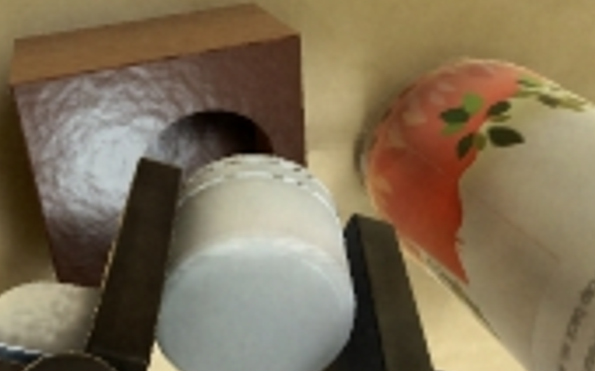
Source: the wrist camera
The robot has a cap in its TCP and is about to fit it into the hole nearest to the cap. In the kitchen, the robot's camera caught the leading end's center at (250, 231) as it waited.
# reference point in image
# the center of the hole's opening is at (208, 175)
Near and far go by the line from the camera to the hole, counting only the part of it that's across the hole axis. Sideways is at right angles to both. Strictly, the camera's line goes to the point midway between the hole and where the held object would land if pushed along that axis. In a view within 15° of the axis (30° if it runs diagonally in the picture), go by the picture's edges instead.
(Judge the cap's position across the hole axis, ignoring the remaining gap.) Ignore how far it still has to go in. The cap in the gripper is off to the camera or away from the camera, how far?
To the camera, 6 mm.
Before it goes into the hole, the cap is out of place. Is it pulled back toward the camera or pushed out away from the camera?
Pulled back
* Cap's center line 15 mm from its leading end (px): (253, 287)
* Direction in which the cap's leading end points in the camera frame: [-0.05, -0.39, 0.92]
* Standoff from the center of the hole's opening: 33 mm
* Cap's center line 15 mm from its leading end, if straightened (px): (279, 282)
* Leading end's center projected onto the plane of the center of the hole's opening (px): (205, 152)
